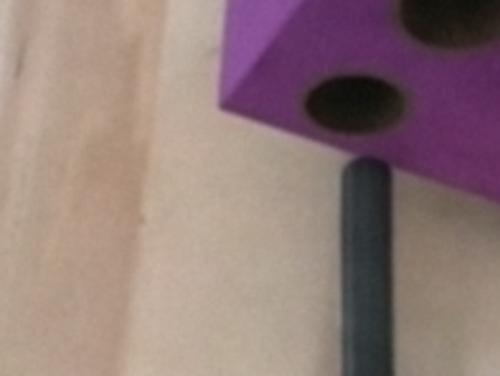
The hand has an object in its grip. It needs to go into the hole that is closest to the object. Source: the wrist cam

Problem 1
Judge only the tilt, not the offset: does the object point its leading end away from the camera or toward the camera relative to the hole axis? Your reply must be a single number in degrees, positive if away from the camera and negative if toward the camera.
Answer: -9

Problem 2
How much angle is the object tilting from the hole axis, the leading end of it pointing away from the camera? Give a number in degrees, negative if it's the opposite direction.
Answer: -9

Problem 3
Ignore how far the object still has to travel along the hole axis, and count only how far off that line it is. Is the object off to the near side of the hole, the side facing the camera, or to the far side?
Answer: far

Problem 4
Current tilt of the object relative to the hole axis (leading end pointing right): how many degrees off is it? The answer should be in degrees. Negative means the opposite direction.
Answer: -4

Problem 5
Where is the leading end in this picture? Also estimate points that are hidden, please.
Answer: (365, 157)

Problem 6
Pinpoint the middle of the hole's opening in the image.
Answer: (354, 106)

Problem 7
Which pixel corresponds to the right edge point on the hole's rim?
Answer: (405, 107)

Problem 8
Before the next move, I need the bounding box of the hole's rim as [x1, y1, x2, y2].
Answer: [304, 75, 405, 134]

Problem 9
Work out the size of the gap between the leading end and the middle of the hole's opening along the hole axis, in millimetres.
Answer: 5.3

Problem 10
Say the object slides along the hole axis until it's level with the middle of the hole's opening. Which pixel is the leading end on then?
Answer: (368, 119)
